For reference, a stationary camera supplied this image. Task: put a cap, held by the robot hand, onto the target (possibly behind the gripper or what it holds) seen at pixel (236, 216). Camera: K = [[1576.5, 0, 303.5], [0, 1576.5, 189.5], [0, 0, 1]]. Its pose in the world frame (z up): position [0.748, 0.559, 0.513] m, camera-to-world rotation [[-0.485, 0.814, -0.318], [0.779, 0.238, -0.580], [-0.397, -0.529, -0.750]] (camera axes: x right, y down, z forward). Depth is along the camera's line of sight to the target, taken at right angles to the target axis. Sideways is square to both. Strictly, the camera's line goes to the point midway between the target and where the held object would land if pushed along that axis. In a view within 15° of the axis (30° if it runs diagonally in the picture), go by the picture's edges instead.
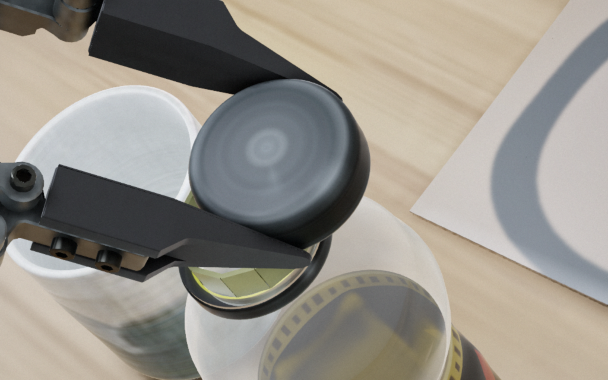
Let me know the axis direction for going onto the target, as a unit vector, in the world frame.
[0.00, 0.00, -1.00]
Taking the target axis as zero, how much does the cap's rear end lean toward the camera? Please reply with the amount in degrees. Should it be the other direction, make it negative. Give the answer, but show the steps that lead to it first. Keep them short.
Lower end at [285, 176]
10 mm back along its center line: [271, 155]
If it were straight, that would be at [267, 153]
The difference has a component of 3.8 px toward the camera
At about 3.25 px/mm, that's 3.8 / 3.25 = 1.2 mm
Its rear end leans asin(1.2 / 10) = 7° that way, so its lower end points away from the camera
=> 7
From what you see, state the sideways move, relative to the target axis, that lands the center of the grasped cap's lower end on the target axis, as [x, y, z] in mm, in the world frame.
[4.5, -24.9, 0.0]
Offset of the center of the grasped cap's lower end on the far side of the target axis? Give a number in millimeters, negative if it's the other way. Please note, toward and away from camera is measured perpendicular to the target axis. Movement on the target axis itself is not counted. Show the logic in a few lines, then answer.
Lower end at [285, 176], target at [236, 216]
Gap along the axis ≈ 22.6 mm
Pushed straight on, it lands at [323, 227]
Its miss has a component of 62.3 px toward the camera
Scale that way ≈ 3.08 px/mm
Offset = 62.3 / 3.08 = 20.2 mm
=> -20.2
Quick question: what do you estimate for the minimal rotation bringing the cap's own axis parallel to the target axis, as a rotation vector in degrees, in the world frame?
[7, -1, 0]
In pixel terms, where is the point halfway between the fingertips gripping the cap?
[326, 182]
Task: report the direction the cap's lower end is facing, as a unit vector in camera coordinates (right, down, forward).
[0.31, 0.48, 0.82]
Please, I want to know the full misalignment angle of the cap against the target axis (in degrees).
7°
